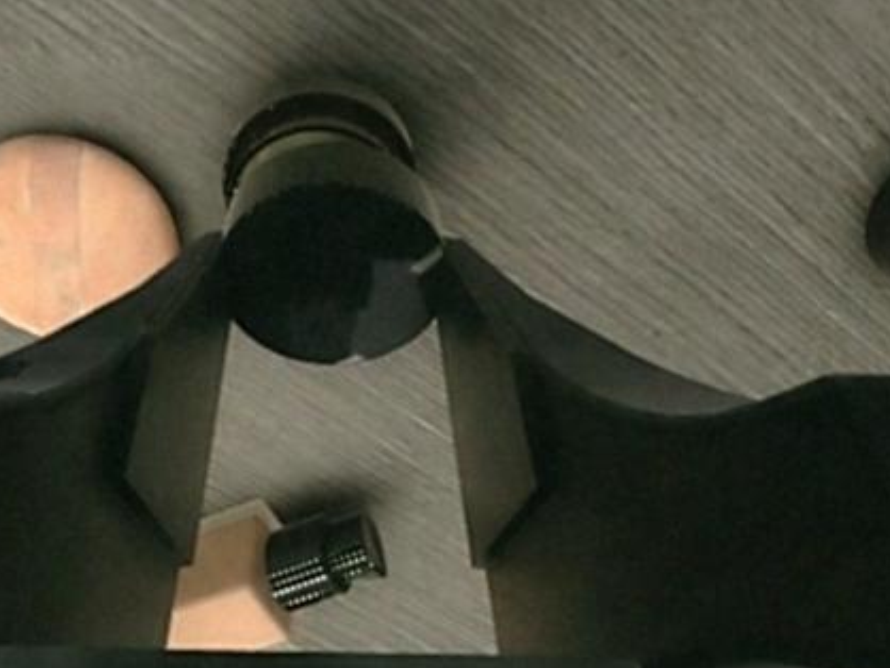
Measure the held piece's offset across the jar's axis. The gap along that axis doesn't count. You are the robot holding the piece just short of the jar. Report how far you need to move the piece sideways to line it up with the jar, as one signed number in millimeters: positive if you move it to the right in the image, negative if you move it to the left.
-3.4 mm

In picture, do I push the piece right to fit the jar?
No

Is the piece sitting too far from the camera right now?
Yes

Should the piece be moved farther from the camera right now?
No

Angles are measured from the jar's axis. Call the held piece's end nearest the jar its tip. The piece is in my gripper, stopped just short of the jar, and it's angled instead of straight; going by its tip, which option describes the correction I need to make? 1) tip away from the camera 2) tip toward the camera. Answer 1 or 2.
1

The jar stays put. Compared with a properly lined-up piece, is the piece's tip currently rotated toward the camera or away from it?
The tip is rotated 7° toward the camera.
